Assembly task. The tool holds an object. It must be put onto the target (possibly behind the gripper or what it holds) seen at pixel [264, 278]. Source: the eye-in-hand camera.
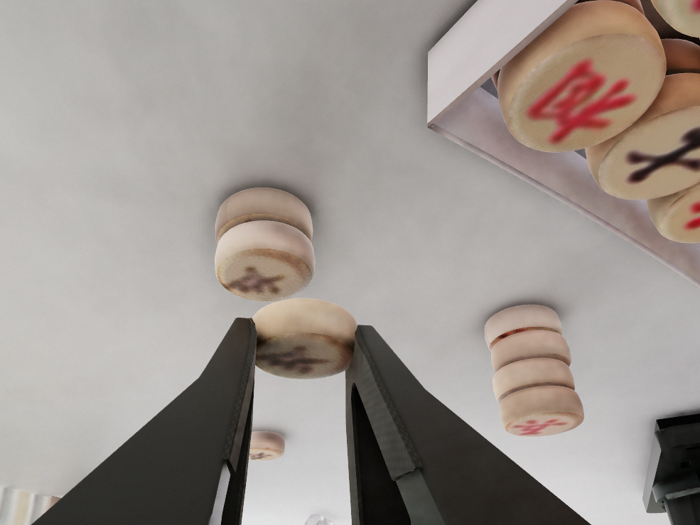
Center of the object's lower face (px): (303, 322)
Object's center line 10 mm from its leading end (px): (303, 359)
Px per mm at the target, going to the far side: 2.1
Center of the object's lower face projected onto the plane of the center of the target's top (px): (303, 270)
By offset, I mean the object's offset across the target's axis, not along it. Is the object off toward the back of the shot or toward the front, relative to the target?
Toward the front
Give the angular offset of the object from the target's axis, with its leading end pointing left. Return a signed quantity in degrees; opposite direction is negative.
-1
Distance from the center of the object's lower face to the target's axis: 10.9 mm
